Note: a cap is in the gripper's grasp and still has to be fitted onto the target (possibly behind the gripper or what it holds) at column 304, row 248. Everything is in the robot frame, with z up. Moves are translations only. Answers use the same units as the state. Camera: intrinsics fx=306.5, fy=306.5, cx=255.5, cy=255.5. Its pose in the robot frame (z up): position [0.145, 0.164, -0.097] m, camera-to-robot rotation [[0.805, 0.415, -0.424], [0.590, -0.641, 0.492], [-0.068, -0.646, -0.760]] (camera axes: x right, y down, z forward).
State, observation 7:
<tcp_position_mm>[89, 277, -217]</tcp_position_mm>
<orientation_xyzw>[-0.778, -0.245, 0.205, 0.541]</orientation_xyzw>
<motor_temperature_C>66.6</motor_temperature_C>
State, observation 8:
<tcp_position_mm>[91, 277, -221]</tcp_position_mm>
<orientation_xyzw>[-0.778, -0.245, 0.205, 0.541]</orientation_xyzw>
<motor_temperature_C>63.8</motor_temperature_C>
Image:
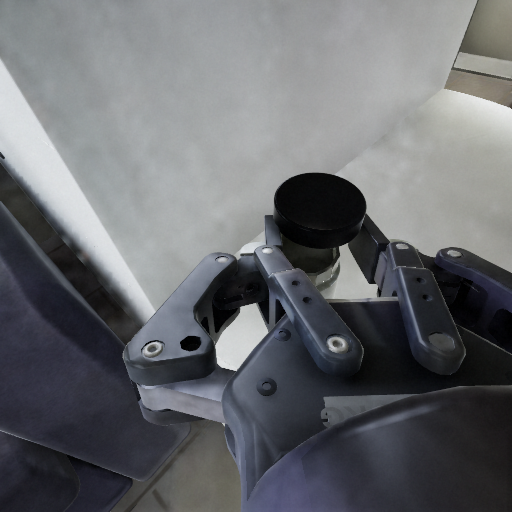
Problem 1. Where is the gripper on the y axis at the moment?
277 mm
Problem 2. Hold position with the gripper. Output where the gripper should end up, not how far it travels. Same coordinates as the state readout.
[91, 277, -221]
